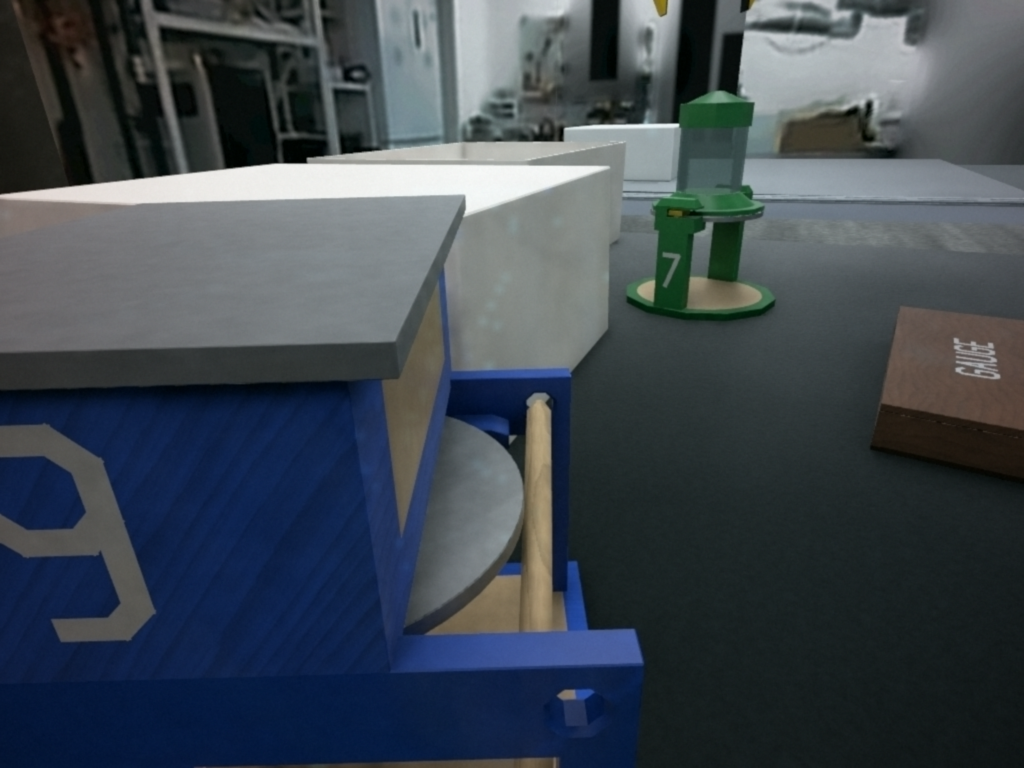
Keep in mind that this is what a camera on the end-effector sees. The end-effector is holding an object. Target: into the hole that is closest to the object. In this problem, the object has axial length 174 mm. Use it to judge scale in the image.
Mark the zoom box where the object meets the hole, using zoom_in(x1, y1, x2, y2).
zoom_in(490, 360, 610, 480)
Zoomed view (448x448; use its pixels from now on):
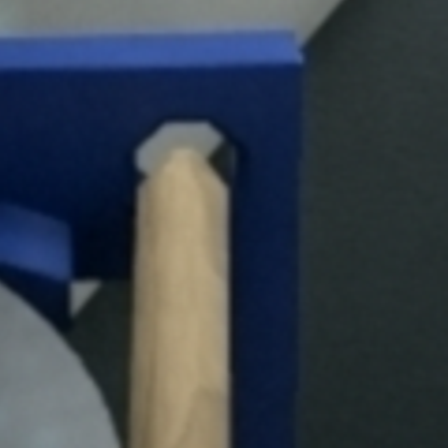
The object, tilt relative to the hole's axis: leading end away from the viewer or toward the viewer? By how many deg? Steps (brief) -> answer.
Leading end at (183, 160)
20 mm back along its center line: (181, 311)
If it were straight, that would be at (195, 264)
The difference has a component of 48.5 px away from the viewer
At about 10.12 px/mm, that's 48.5 / 10.12 = 4.8 mm
Its rear end leans asin(4.8 / 20) = 14° that way, so its leading end points toward the viewer
=> toward, 14°
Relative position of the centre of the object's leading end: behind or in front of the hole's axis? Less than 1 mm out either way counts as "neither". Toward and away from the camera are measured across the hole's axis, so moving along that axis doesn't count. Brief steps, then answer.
Leading end at (183, 160), hole at (187, 173)
Gap along the axis ≈ 2.6 mm
Pushed straight in, it lands at (182, 147)
Its miss has a component of 26.5 px toward the viewer
Scale that way ≈ 9.43 px/mm
Offset = 26.5 / 9.43 = 2.8 mm
=> in front
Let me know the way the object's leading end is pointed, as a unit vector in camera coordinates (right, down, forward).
[0.04, -0.63, 0.78]
